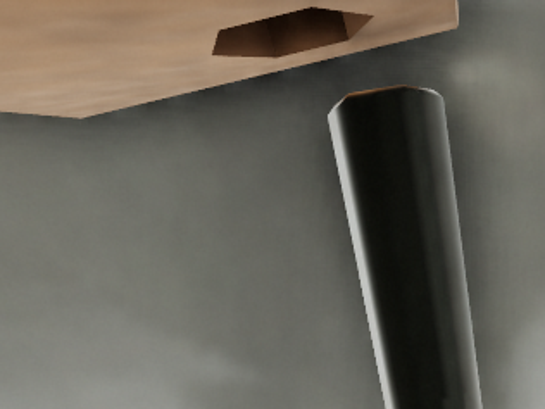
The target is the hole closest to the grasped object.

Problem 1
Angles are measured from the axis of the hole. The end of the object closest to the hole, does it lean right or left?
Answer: It leans right.

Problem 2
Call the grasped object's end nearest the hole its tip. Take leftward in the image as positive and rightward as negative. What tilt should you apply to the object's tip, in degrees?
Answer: 4°

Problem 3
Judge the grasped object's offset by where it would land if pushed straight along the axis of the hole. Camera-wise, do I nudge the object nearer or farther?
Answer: nearer

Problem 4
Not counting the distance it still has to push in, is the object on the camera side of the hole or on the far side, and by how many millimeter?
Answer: On the far side, 3.8 mm.

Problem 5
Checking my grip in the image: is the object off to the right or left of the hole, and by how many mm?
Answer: Right, 5.2 mm

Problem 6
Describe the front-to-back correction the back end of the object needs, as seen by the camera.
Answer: Leaning away from the camera

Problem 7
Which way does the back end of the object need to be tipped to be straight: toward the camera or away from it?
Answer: The back end needs to be tipped away from the camera.

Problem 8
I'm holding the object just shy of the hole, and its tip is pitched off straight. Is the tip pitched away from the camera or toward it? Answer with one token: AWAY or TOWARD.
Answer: AWAY
